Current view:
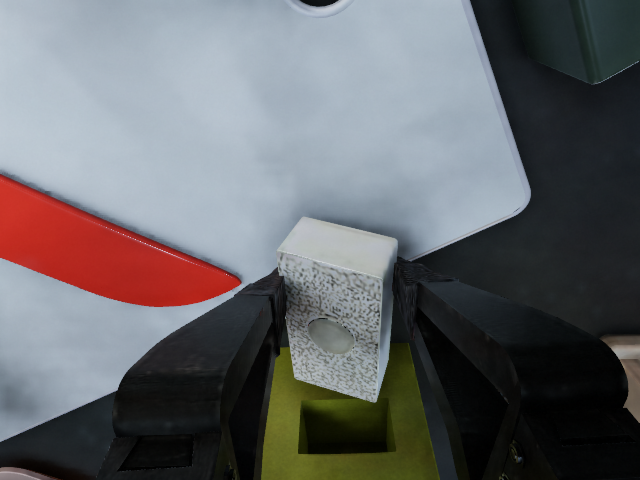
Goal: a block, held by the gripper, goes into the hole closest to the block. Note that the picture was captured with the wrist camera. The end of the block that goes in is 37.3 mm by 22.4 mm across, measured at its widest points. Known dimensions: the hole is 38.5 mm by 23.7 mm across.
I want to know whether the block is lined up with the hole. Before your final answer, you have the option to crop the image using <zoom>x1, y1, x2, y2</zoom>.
<zoom>230, 170, 540, 480</zoom>
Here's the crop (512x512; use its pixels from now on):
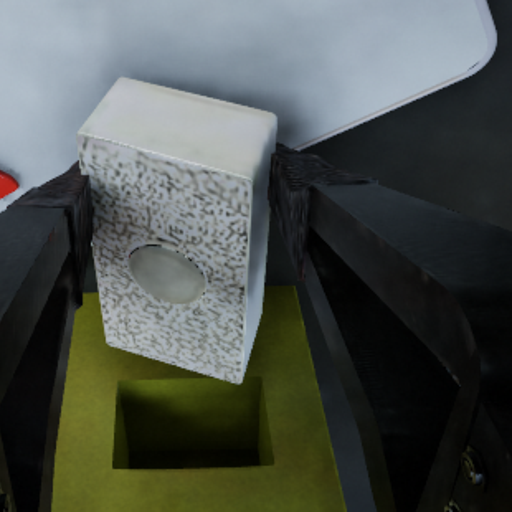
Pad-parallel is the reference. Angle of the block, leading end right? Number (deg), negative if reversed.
2
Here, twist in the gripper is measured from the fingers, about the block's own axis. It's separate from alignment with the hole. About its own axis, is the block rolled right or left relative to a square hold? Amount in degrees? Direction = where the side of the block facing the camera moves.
left, 23°
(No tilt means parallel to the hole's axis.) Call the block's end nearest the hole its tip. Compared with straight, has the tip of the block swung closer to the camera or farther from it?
farther
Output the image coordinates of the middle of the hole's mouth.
(190, 420)
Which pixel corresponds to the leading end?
(185, 329)
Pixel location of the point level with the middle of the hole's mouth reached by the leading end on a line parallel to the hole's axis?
(186, 353)
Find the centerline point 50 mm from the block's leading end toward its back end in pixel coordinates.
(177, 191)
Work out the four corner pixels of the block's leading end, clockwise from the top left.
(137, 282), (262, 314), (241, 386), (106, 345)
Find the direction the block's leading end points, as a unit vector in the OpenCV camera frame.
[0.07, 0.81, 0.58]
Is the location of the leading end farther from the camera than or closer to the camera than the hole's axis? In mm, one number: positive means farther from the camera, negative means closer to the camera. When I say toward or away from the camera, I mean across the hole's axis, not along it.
19.5
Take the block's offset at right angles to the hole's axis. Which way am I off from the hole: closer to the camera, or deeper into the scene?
Deeper into the scene.
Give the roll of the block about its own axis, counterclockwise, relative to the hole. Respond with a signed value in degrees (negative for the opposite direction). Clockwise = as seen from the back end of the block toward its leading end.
-21
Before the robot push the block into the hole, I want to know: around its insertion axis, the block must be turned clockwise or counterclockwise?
Counterclockwise
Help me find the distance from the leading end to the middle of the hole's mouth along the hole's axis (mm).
10.3 mm
